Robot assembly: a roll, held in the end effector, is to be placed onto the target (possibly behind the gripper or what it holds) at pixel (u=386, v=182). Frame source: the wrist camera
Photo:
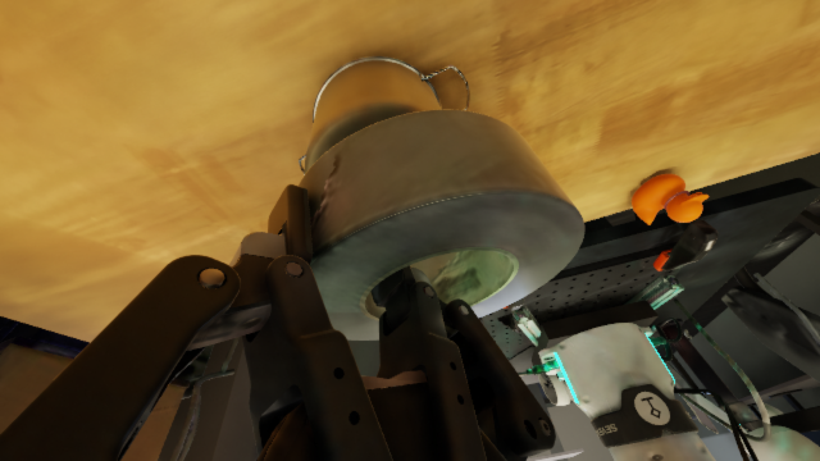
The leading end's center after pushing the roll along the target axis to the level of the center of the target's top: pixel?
(414, 202)
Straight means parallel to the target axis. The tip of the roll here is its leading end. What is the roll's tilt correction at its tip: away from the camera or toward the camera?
The tip needs 8.0° away from the camera.
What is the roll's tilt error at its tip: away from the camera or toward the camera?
The tip is off by 8.0° toward the camera.
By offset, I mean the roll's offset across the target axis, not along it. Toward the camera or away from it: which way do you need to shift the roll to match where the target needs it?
Toward
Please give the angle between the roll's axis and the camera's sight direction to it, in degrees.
53.6
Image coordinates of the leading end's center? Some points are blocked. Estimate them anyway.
(418, 220)
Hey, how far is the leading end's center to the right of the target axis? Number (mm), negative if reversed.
+14.9
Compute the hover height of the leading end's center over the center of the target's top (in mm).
16.2
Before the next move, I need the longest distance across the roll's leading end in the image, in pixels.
253
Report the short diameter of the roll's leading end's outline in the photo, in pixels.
158
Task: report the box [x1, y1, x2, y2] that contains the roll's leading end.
[290, 108, 535, 278]
